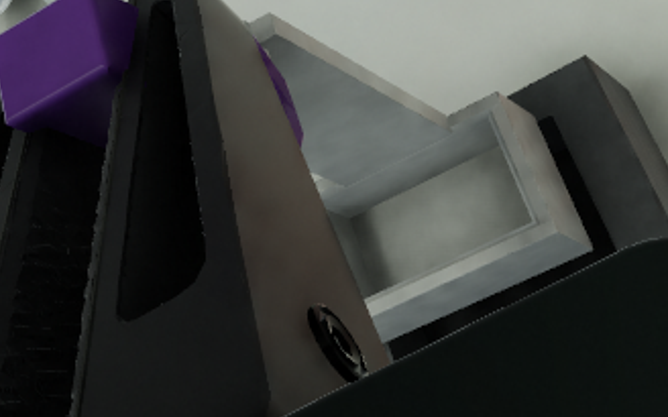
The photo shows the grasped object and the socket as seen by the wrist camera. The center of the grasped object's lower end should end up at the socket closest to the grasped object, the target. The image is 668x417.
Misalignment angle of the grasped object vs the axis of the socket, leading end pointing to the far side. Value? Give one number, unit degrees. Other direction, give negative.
0.8
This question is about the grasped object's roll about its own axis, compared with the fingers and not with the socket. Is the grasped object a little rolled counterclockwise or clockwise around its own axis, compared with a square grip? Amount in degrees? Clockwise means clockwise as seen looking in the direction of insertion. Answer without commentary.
2.4° clockwise
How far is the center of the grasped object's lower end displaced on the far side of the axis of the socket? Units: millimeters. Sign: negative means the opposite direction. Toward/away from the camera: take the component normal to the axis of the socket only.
2
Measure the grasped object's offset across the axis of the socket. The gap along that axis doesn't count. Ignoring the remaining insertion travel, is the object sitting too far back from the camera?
Yes.
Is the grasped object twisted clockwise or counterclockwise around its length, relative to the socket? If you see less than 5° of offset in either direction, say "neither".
neither
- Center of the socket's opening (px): (473,239)
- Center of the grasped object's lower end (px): (457,229)
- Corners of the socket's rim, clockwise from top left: (343,218), (550,111), (622,262), (396,367)
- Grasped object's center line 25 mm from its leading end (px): (390,200)
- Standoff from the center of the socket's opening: 3 mm
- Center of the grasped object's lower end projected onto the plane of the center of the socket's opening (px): (464,232)
